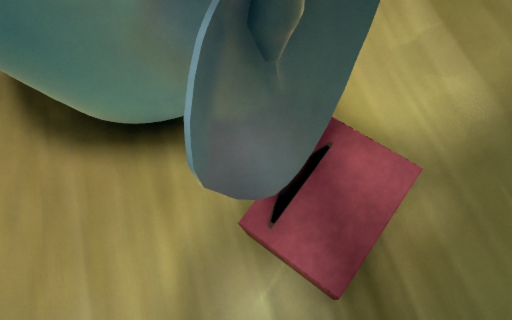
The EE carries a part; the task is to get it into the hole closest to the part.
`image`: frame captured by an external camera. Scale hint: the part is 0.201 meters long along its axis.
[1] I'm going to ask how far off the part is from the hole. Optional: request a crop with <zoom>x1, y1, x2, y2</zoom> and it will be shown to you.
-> <zoom>180, 0, 480, 300</zoom>
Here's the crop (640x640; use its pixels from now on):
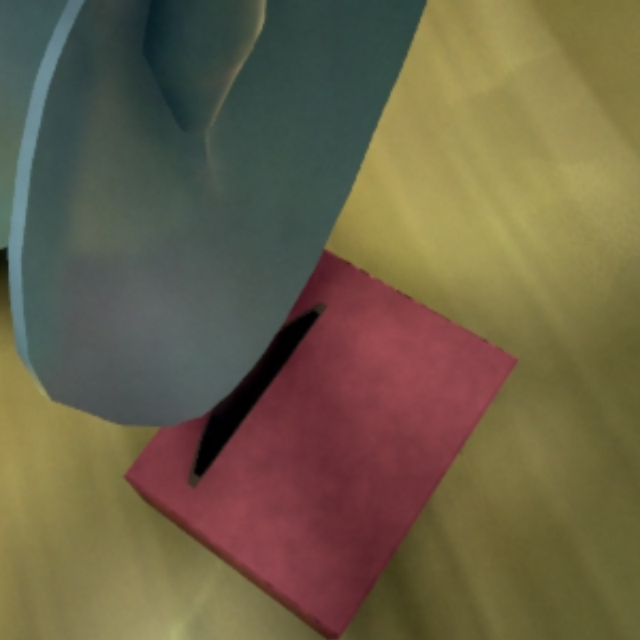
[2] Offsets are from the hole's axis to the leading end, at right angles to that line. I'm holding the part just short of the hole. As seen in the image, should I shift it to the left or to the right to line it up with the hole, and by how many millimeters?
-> To the left, 2 mm
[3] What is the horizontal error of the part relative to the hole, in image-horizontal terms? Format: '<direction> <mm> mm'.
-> right 2 mm
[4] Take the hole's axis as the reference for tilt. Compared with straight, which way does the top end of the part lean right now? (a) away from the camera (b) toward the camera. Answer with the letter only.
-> a
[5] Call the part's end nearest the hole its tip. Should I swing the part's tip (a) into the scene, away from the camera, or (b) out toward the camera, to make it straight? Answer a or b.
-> a
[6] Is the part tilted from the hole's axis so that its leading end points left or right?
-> Right
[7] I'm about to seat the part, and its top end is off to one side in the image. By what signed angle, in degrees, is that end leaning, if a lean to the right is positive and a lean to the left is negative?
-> -3°
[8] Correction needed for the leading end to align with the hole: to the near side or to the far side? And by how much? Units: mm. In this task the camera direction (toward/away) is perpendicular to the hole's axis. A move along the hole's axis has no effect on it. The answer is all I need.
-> Near side, 2 mm
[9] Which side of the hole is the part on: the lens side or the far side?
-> the far side
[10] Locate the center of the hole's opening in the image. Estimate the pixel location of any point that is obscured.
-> x=248, y=384
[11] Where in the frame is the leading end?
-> x=255, y=358
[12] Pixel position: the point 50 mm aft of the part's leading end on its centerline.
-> x=227, y=197
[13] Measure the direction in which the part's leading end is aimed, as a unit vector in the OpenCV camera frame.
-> [0.18, 0.42, 0.89]
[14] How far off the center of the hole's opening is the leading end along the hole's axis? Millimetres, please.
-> 10 mm
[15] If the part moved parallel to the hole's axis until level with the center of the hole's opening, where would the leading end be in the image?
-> x=255, y=376
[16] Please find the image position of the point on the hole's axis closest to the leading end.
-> x=247, y=367
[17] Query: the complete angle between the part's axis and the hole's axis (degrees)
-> 5°
